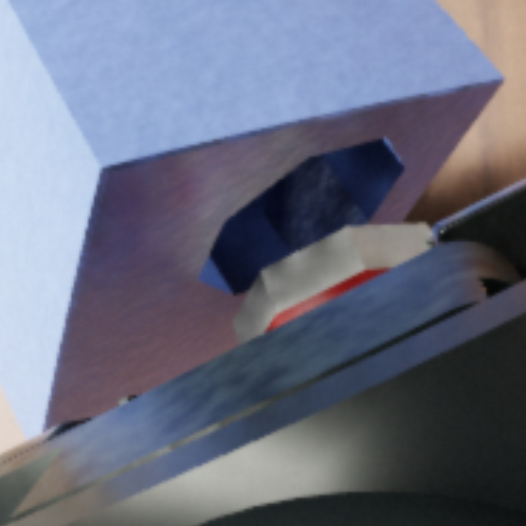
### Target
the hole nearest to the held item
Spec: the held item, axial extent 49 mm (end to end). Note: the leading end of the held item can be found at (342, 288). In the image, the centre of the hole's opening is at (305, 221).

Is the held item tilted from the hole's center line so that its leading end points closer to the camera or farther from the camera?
Farther
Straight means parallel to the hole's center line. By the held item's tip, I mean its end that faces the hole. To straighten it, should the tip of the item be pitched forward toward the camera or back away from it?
The tip should be pitched forward toward the camera.
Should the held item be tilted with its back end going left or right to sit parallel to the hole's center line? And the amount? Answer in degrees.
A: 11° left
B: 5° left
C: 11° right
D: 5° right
C
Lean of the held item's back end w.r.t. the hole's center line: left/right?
Left
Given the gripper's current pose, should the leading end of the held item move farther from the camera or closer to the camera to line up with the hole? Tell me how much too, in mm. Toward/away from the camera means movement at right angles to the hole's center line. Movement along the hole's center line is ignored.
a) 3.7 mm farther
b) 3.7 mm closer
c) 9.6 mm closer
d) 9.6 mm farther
c
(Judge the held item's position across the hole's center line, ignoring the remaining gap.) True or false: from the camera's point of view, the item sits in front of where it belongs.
False
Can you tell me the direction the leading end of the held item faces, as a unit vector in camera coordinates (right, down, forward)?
[-0.31, -0.83, 0.46]
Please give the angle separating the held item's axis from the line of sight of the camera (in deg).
63
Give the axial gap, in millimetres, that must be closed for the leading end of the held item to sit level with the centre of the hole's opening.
11.5 mm
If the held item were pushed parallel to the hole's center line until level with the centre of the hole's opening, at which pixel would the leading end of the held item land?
(309, 241)
